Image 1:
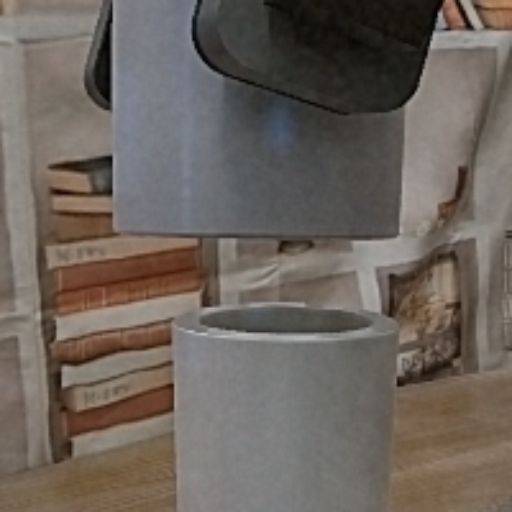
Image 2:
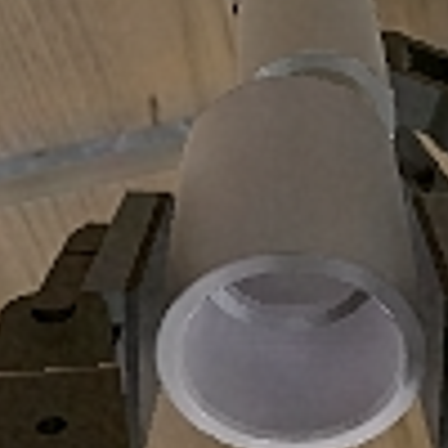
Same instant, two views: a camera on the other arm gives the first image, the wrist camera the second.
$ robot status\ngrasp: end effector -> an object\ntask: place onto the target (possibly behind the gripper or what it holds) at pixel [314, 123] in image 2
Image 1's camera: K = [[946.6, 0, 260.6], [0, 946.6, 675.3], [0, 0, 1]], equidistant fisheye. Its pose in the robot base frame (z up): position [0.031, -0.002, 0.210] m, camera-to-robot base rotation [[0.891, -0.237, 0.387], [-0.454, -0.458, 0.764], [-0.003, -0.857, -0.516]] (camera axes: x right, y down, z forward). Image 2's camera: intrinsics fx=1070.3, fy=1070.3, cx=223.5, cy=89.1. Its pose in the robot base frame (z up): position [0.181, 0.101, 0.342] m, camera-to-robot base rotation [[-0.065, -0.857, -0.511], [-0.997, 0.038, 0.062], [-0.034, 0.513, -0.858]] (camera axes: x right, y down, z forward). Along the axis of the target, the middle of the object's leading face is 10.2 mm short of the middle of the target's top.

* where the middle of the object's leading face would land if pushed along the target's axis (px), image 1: (256, 313)
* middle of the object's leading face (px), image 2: (288, 166)
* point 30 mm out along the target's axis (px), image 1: (285, 68)
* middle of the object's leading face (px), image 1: (256, 231)
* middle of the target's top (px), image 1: (285, 317)
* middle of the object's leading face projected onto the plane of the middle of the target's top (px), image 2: (287, 131)
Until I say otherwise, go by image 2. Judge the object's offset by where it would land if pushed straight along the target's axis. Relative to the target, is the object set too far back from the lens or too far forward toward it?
Too far back from the lens, 1.4 mm.
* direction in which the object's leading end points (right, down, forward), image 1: [-0.02, 0.87, 0.50]
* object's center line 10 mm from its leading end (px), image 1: (257, 150)
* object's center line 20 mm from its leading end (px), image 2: (289, 243)
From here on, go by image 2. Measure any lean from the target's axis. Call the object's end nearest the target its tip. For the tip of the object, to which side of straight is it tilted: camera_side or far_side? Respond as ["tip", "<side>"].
["tip", "far_side"]
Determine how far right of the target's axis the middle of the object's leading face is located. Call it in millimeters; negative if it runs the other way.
-4.5
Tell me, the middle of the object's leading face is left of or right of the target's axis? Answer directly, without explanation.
left
